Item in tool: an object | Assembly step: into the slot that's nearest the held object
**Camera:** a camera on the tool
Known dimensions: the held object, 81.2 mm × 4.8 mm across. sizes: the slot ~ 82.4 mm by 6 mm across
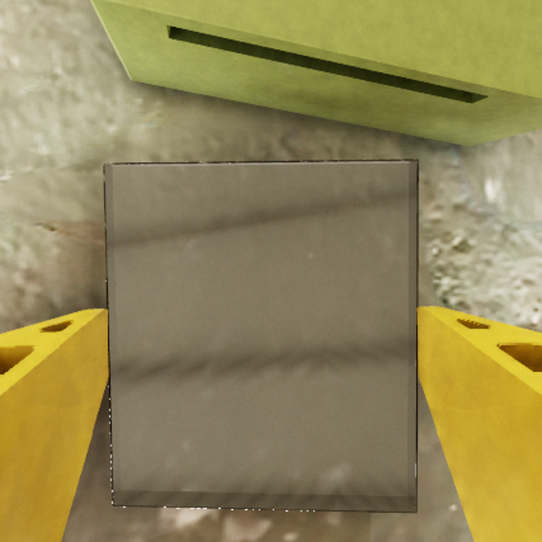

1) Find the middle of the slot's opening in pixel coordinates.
[334, 68]
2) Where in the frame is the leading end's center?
[259, 161]
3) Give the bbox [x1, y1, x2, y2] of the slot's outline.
[166, 24, 489, 103]
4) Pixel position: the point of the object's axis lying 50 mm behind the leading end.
[261, 349]
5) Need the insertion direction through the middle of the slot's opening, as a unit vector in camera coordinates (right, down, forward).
[0.14, -0.99, 0.03]
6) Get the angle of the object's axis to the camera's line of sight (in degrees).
84°
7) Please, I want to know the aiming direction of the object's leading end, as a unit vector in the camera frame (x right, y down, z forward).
[-0.01, -1.00, -0.03]
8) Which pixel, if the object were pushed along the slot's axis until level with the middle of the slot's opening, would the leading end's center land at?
[273, 69]
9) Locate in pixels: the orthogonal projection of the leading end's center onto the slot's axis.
[320, 166]
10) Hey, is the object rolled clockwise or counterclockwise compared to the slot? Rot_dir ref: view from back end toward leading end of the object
Counterclockwise
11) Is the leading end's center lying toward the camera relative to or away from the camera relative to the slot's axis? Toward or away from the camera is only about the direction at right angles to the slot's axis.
Away
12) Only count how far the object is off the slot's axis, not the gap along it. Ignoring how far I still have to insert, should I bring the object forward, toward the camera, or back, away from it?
I should bring it forward.
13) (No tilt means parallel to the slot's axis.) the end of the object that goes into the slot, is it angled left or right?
left
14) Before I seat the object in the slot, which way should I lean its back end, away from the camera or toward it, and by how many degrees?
Toward the camera, by 4 degrees.
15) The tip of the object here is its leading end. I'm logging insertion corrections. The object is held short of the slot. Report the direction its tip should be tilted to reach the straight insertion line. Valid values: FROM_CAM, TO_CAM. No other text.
FROM_CAM
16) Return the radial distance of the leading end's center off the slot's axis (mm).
16.1 mm
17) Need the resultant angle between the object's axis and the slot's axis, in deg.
10°
